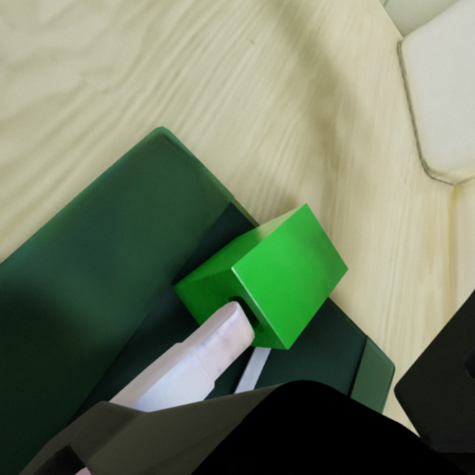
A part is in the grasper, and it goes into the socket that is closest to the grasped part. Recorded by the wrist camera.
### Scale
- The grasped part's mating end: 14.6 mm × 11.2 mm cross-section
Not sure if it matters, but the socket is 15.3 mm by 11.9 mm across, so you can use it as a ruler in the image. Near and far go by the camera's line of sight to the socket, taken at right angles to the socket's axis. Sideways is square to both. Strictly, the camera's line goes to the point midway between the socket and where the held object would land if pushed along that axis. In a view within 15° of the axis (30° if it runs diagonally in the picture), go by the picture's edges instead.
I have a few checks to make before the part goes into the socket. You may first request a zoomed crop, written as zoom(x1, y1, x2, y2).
zoom(90, 210, 300, 420)
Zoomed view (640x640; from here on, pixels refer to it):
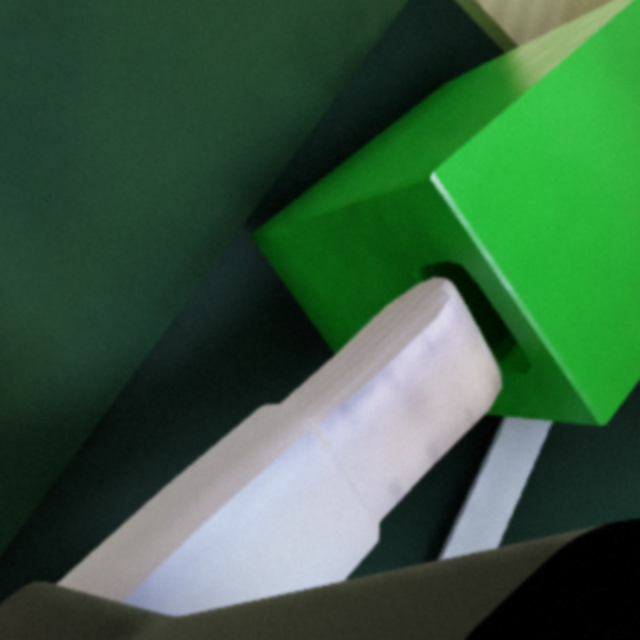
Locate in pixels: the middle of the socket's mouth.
(470,319)
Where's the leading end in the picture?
(467,326)
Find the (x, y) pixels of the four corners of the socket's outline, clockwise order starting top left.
(406,268), (460,259), (540,374), (479,372)
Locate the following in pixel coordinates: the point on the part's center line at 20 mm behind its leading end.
(328,461)
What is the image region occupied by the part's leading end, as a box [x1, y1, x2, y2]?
[421, 273, 515, 380]
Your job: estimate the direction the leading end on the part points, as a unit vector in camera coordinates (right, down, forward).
[0.68, -0.49, 0.55]
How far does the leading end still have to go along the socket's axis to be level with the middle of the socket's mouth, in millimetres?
1.9 mm
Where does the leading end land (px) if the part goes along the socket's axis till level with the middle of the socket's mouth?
(478,314)
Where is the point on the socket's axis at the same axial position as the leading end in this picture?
(459,330)
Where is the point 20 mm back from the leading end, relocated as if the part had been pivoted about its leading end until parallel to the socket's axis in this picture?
(333,466)
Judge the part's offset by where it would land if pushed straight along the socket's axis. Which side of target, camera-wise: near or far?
Near.
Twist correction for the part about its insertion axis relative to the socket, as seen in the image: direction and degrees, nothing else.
counterclockwise 10°
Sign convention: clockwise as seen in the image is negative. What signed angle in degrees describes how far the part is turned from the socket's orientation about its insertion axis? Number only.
-10
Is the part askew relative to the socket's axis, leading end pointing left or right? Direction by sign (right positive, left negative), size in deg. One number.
2
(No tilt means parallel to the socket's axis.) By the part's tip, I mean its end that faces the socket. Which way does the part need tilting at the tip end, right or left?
Left
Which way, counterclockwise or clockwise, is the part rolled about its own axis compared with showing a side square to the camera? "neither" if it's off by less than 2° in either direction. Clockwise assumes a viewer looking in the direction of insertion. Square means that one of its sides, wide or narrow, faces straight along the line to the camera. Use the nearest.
Clockwise
